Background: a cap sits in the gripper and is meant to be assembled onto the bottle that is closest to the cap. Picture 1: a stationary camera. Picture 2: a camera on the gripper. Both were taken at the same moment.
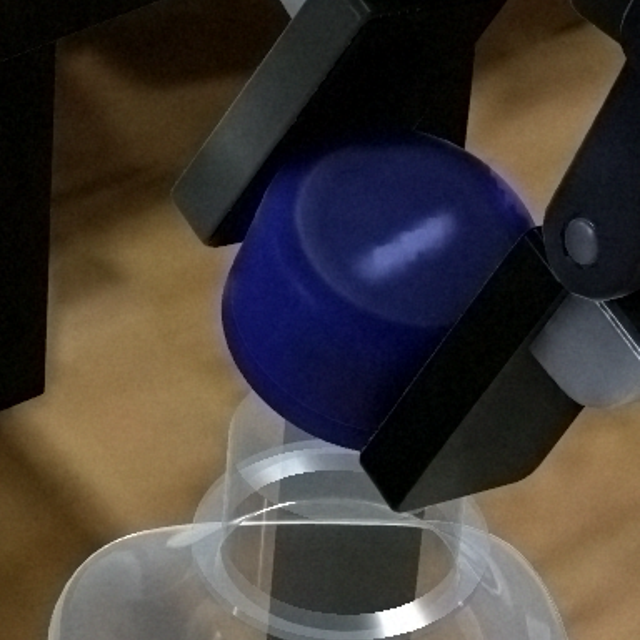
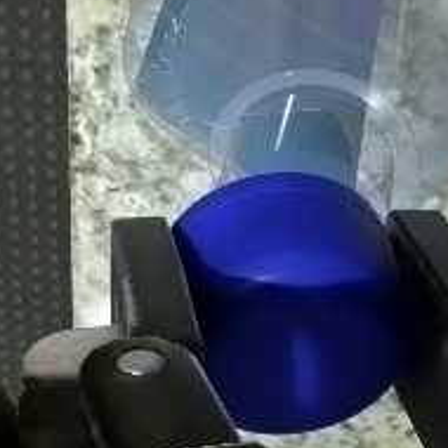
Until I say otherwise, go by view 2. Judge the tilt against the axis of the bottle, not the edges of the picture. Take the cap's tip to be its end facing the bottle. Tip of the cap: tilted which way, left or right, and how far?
15° to the left
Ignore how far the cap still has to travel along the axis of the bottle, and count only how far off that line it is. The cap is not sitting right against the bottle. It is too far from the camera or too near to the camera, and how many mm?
Too near to the camera, by 2.4 mm.
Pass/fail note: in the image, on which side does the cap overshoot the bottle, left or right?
Left
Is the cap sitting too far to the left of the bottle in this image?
Yes
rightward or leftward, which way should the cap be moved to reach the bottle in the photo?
rightward
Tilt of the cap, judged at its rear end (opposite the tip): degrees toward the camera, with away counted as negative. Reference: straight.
4°
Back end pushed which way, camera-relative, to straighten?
Away from the camera.
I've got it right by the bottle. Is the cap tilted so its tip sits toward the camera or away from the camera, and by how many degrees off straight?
Tip away from the camera, 4°
